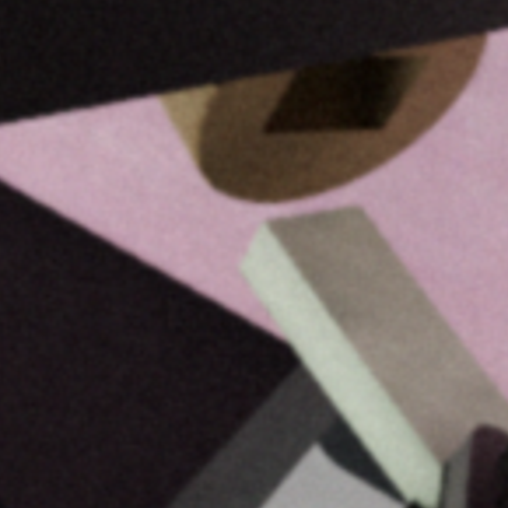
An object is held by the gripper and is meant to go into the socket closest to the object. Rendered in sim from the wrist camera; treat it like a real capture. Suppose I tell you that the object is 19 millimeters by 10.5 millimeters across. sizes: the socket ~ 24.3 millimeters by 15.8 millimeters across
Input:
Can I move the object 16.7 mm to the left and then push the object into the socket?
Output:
No. That move goes the wrong way. Tilt the object's back end 7° to the left, pivoting on its leading end. Shift the object 16.7 mm to the right. Then slide it straight in.

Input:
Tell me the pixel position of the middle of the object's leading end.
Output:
x=300, y=236

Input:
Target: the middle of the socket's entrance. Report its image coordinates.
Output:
x=346, y=94

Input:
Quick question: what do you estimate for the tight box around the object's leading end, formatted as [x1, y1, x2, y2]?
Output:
[237, 204, 360, 269]

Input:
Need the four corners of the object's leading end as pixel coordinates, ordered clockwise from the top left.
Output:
x=263, y=219, x=360, y=204, x=333, y=251, x=237, y=269

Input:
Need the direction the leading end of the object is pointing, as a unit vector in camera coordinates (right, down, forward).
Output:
[-0.56, -0.74, 0.38]

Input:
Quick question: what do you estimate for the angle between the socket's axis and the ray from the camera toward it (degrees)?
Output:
58

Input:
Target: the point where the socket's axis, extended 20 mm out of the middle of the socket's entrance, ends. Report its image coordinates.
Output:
x=411, y=196

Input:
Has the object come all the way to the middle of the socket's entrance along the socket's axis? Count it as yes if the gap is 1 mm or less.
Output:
No

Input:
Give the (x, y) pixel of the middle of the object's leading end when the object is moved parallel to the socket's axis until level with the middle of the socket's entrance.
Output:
x=252, y=156

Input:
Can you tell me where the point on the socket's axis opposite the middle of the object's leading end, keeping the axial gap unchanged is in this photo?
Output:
x=397, y=173
